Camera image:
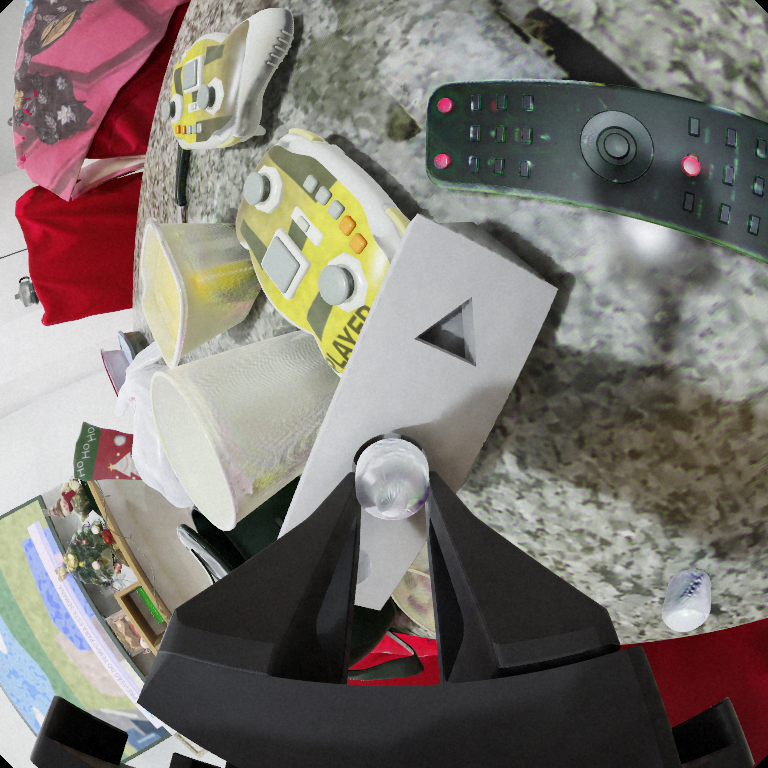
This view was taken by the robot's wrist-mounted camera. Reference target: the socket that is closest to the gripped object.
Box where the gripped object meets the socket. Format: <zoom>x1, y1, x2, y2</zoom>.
<zoom>280, 370, 440, 530</zoom>
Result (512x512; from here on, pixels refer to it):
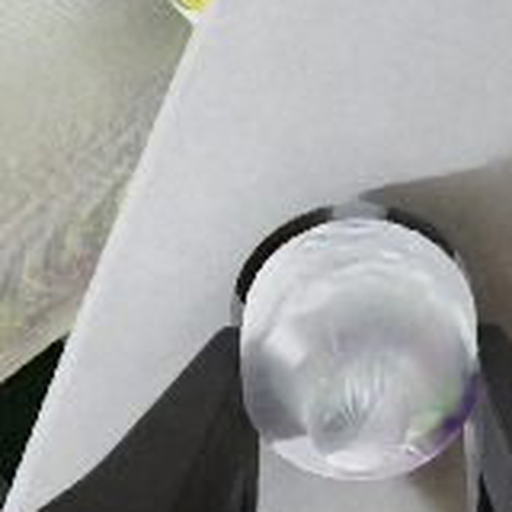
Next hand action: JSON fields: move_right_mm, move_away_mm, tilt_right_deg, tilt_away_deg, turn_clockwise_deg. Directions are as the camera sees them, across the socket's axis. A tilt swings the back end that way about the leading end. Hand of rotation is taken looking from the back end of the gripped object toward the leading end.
{"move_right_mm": -0.7, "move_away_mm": 2.7, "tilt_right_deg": 6, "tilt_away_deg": 1, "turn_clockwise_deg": 0}
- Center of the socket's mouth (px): (352, 314)
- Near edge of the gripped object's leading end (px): (341, 215)
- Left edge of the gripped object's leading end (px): (247, 332)
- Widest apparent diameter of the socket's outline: 243 px
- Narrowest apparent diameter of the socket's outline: 210 px
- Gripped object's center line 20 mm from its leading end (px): (357, 430)
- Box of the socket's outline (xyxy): [230, 203, 472, 415]
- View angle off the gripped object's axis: 29 deg
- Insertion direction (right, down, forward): [-0.07, -0.27, 0.96]
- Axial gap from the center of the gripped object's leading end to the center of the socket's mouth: 6 mm
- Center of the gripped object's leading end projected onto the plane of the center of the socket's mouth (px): (355, 291)
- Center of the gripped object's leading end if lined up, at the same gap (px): (357, 342)
